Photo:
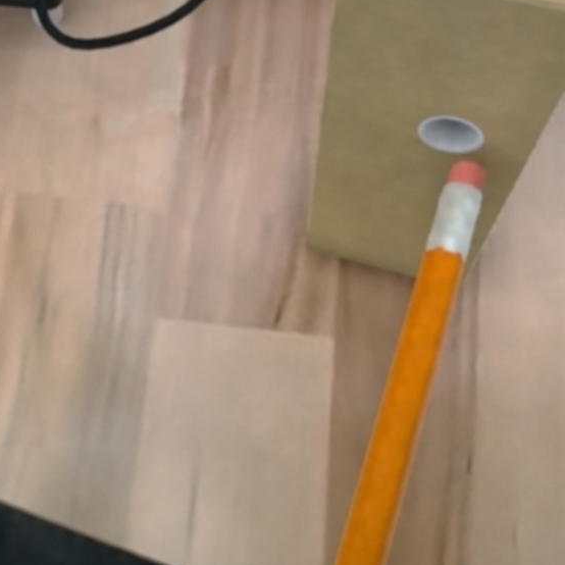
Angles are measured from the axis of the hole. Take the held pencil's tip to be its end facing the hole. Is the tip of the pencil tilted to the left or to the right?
The tip is tilted to the right.
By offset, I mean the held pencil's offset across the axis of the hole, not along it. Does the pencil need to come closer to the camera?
Yes.
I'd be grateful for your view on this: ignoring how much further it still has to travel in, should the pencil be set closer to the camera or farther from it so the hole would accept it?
closer
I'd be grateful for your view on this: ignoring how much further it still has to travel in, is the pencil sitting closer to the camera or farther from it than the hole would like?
farther
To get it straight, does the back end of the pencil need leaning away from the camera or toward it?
Away from the camera
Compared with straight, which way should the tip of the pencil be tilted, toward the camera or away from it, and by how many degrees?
Toward the camera, 2°
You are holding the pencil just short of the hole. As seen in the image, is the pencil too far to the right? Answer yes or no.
Yes
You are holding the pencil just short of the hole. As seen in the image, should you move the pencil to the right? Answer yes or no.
No
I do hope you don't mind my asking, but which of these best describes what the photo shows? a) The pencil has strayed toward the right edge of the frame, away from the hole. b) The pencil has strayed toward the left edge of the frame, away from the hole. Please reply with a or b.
a
